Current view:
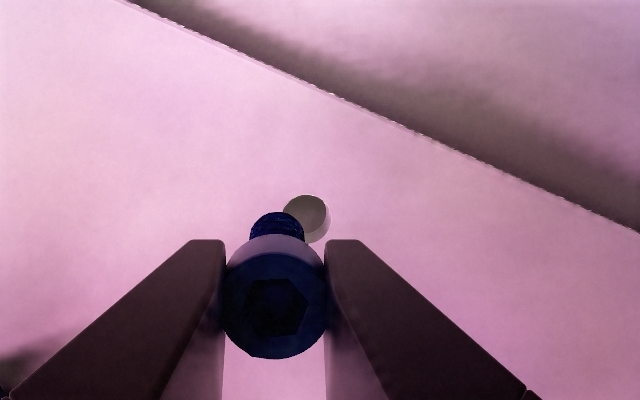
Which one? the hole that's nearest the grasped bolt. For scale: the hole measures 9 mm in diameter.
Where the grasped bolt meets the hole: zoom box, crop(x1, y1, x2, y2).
crop(180, 140, 370, 330)
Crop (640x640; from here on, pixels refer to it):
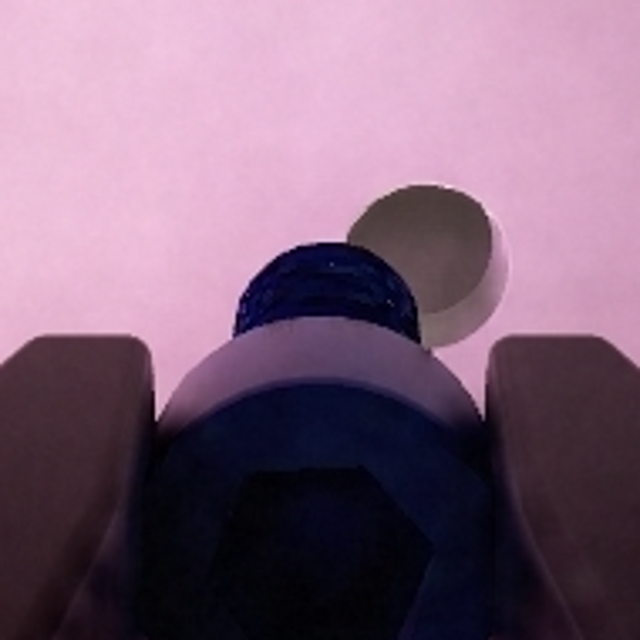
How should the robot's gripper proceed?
Swing the grasped bolt's rear end 8° toward the top of the picture, pivoting on its leading end. Move the grasped bolt 5.0 mm right. Then slide it straight in.
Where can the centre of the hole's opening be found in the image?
[425, 266]
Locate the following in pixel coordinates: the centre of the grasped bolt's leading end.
[327, 327]
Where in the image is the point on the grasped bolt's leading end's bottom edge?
[328, 416]
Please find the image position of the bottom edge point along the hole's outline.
[425, 348]
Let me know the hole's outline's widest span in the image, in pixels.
164
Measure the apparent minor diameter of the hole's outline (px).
160
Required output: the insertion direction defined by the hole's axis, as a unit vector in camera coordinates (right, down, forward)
[-0.05, -0.08, 1.00]
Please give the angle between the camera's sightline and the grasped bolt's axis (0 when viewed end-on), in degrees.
16
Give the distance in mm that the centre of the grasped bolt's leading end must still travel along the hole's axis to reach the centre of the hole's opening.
Hard to tell from nearly end-on: roughly 13 to 27 mm. A side view would help.
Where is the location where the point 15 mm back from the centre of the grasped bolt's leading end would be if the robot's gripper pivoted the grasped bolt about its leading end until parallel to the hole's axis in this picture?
[321, 378]
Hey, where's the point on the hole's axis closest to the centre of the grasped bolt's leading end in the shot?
[438, 322]
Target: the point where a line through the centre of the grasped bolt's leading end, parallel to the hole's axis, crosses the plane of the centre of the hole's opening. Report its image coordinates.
[334, 270]
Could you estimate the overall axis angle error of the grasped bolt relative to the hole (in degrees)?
8
